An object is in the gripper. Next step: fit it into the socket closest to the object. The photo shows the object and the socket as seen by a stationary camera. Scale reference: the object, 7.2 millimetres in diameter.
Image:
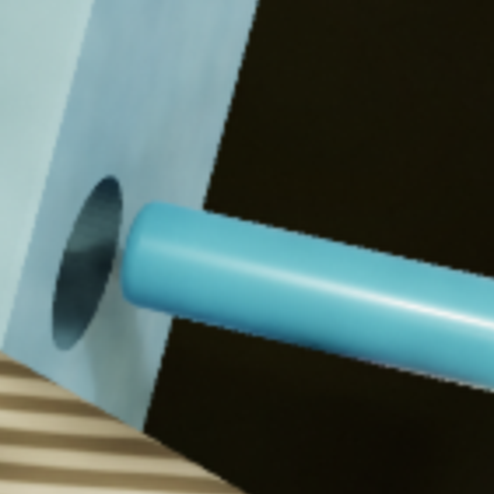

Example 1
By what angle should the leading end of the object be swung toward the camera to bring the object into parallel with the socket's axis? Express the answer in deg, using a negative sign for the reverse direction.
-4
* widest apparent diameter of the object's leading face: 108 px
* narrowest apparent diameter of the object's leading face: 21 px
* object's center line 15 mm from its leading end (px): [349, 301]
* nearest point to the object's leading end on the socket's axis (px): [128, 275]
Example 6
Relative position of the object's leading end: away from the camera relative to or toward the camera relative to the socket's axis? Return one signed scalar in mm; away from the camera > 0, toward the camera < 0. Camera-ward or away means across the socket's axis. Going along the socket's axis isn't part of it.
-1.3
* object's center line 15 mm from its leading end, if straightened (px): [343, 311]
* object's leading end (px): [130, 249]
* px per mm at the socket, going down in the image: 15.0
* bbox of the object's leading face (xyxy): [114, 196, 146, 302]
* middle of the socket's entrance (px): [87, 263]
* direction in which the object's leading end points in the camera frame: [-0.97, -0.23, 0.08]
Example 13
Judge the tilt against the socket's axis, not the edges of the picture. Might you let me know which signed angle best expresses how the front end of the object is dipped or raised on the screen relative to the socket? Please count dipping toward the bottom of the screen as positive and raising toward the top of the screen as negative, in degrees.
+3°
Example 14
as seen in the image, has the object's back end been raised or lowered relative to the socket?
it's been raised.
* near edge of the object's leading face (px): [120, 246]
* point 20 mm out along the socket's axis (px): [369, 346]
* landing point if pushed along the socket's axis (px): [89, 237]
